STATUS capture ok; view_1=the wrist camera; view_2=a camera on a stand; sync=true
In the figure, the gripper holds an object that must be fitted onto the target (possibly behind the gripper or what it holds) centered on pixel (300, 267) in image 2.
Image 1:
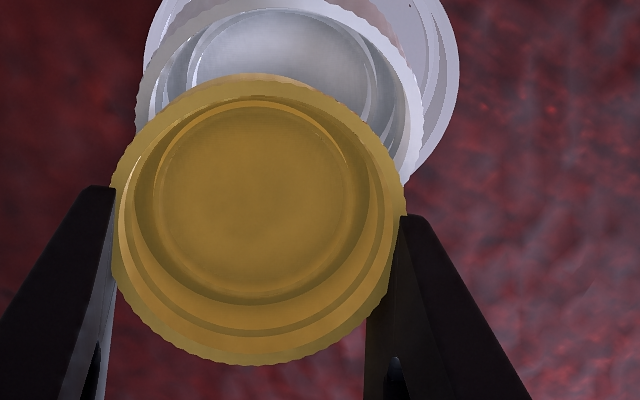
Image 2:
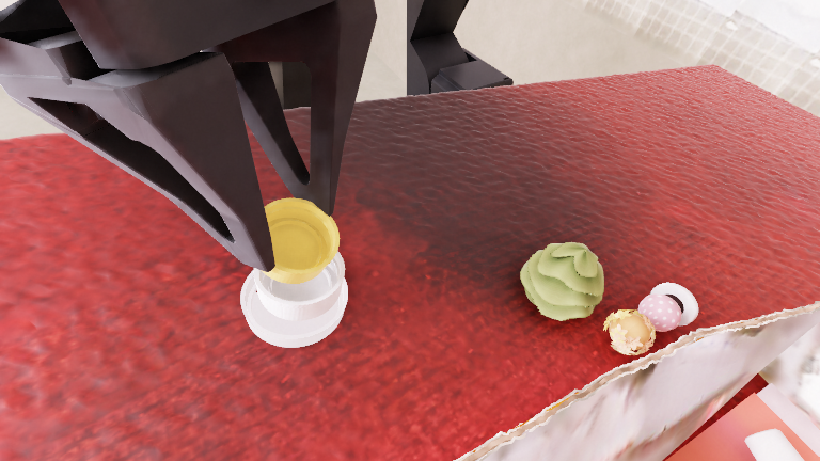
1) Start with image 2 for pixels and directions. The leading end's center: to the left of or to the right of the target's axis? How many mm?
3.4 mm left
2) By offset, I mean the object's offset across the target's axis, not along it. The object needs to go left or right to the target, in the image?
Right
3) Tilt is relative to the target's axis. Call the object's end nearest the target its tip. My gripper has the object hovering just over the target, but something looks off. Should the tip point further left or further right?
Further right.
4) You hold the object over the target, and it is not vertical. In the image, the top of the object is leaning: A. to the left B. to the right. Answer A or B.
B
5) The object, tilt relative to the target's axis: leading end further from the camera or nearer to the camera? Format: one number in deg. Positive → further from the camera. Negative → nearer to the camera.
14
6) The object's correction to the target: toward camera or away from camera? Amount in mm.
Toward camera, 6.0 mm.
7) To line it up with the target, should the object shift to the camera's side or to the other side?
the camera's side
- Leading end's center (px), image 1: [253, 194]
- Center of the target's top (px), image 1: [279, 133]
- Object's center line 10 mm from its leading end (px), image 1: [257, 222]
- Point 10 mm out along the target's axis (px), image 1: [277, 178]
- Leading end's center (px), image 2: [291, 249]
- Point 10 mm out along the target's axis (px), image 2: [300, 251]
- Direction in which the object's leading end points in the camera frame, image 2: [-0.41, 0.48, 0.77]
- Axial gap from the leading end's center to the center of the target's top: 4.2 mm
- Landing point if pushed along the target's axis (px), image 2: [291, 256]
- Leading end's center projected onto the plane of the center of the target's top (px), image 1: [255, 176]
